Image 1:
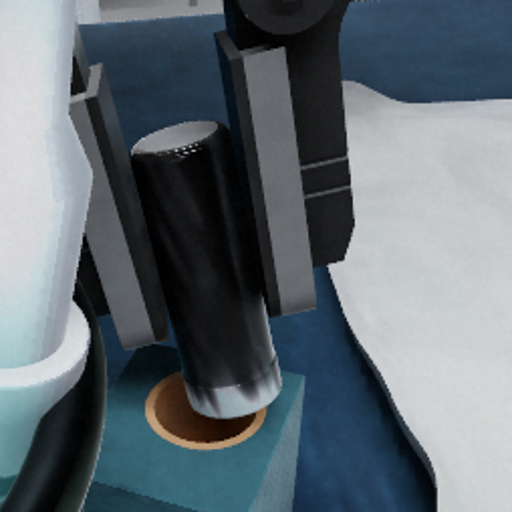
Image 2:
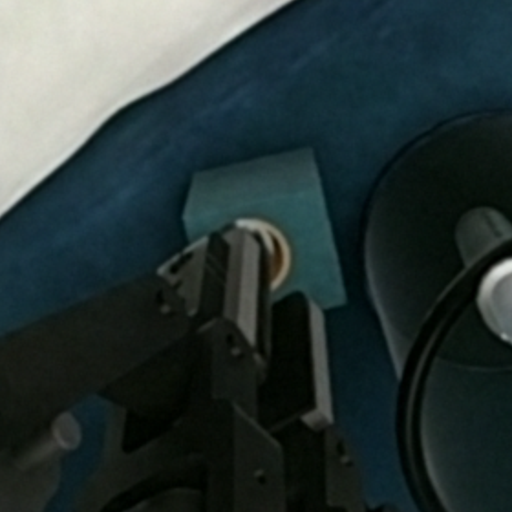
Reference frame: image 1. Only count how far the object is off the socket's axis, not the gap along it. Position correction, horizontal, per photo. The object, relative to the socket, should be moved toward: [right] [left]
Left
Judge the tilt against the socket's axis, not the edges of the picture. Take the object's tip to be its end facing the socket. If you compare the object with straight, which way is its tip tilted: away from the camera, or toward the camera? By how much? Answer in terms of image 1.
Toward the camera, 8 degrees
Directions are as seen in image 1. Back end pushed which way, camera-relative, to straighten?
Toward the camera.
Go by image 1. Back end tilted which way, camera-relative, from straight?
Away from the camera.
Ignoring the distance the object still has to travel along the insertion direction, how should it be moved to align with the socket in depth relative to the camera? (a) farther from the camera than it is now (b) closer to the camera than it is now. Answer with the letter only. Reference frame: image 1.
a
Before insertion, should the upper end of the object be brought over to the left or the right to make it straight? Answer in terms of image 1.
right
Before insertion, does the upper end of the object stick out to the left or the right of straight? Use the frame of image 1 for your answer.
left
